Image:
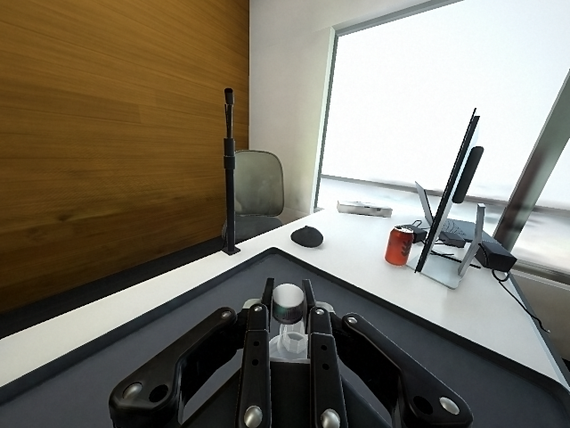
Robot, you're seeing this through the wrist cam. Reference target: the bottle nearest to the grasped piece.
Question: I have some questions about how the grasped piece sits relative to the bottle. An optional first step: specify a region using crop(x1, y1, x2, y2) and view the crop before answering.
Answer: crop(240, 270, 340, 370)
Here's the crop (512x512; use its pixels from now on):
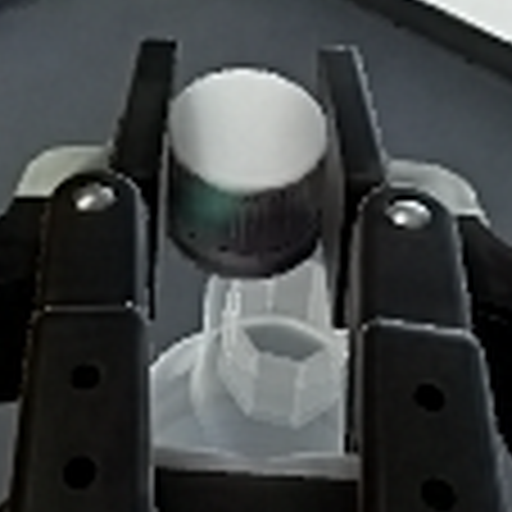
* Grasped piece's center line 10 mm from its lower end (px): (245, 156)
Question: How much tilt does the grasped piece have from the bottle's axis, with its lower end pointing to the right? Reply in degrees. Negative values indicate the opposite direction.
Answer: 1
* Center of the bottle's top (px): (287, 307)
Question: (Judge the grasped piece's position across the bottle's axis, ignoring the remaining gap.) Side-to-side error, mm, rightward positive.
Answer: -9 mm
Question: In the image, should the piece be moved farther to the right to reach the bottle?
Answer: Yes
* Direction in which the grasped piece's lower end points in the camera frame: [-0.05, 0.94, 0.34]
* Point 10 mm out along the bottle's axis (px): (292, 261)
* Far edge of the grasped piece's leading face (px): (250, 141)
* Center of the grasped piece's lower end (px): (242, 206)
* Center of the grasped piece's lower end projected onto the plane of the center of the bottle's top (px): (233, 303)
